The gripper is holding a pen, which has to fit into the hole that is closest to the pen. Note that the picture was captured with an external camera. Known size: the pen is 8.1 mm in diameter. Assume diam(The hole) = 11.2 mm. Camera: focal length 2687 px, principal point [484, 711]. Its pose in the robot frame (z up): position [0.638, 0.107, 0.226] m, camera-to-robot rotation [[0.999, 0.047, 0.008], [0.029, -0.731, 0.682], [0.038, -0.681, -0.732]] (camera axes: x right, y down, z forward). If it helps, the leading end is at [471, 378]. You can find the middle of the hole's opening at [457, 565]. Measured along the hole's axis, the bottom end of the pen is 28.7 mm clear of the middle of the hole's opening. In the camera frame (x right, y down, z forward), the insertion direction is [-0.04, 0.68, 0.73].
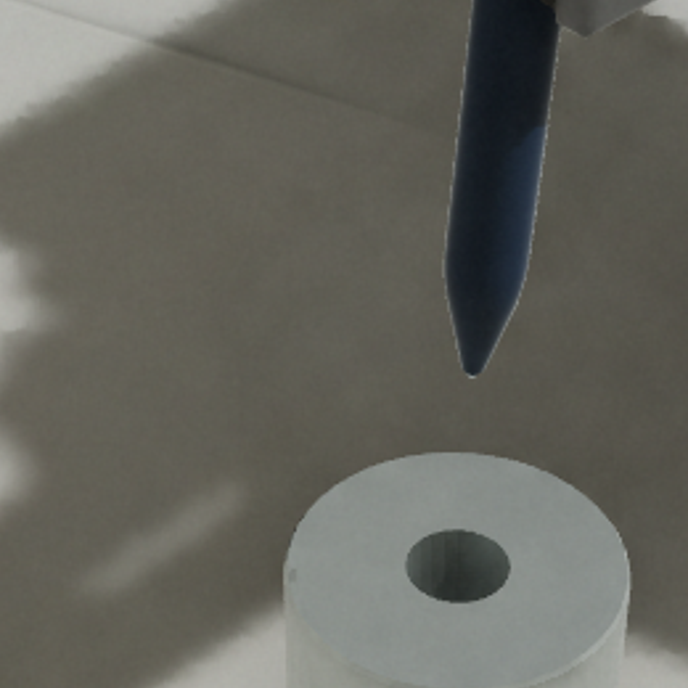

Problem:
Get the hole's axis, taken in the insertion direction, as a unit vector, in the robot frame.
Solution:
[0.00, 0.00, -1.00]
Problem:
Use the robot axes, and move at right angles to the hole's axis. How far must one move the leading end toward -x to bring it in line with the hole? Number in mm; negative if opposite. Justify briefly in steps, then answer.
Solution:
Move to the right ≈ -0.5 mm, along [1.00, 0.00, 0.00]
Move away from the viewer ≈ 3.1 mm, along [0.00, 1.00, 0.00]
x: -0.5 × 1.0 + 3.1 × 0.0 = -0.5 mm
=> 0.5
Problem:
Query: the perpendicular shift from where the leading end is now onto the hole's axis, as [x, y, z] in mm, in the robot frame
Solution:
[-0.6, 3.1, 0.0]
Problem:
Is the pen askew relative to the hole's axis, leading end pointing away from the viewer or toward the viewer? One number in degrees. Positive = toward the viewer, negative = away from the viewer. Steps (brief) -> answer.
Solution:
If it were straight, the pen would be seen about 50° from end-on
It's seen about 53° from end-on
Its top leans 53 - 50 = 3° away from the viewer, so its leading end points toward the viewer
=> 3
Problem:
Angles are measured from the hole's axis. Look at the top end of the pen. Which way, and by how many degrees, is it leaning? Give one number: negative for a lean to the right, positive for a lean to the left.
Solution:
-4°
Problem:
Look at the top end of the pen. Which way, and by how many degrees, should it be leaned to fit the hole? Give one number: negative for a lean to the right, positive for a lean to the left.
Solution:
+4°
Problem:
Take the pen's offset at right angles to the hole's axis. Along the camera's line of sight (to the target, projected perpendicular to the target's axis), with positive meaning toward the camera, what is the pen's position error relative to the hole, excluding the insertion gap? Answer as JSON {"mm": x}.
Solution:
{"mm": 3.1}
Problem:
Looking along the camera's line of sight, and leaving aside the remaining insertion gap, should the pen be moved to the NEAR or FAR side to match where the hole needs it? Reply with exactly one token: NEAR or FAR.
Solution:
FAR
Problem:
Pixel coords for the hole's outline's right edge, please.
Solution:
[510, 568]
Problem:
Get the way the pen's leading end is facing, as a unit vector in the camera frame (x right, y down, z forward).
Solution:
[-0.10, 0.72, 0.69]
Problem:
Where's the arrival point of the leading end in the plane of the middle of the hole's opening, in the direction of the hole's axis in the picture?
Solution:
[462, 586]
